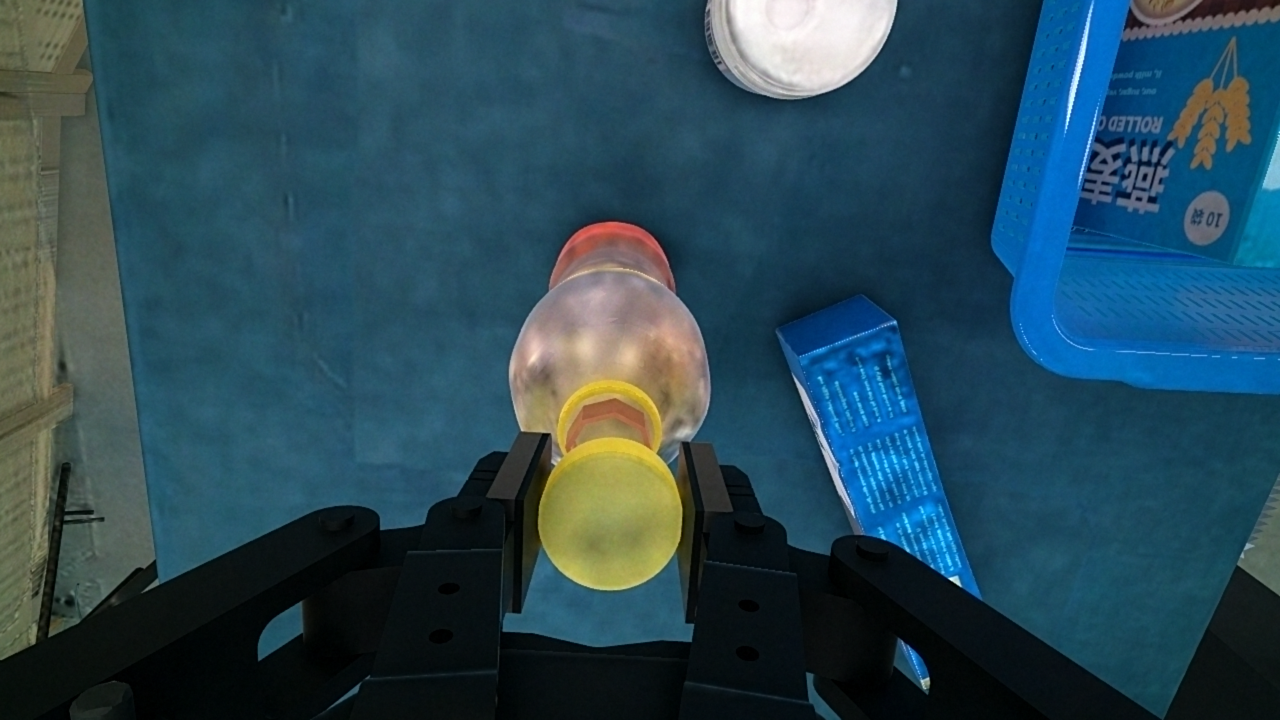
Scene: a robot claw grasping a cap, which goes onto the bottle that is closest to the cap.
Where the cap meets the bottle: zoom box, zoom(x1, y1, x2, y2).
zoom(420, 360, 730, 670)
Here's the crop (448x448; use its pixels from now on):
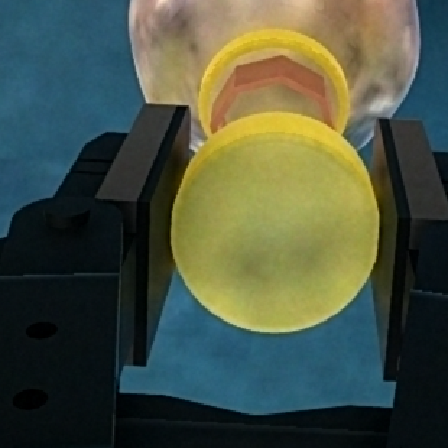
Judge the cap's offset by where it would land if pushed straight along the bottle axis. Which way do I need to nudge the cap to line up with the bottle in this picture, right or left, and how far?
Left, 0.7 mm
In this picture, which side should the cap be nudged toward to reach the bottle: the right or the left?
It should be nudged toward the left.
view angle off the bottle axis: 27°
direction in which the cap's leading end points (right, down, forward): [-0.03, -0.11, 0.99]
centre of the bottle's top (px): [273, 133]
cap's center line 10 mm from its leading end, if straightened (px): [276, 241]
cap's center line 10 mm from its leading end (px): [275, 226]
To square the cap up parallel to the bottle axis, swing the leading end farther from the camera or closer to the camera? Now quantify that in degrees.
13° closer
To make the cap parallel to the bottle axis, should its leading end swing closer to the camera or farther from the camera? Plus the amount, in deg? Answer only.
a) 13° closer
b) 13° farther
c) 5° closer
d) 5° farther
a
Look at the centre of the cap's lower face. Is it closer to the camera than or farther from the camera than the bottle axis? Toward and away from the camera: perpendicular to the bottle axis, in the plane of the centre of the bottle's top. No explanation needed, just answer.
closer
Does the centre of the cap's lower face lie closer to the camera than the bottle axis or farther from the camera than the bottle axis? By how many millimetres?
7.1 mm closer
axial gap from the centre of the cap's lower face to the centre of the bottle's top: 37.2 mm
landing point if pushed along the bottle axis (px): [277, 99]
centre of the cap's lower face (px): [276, 204]
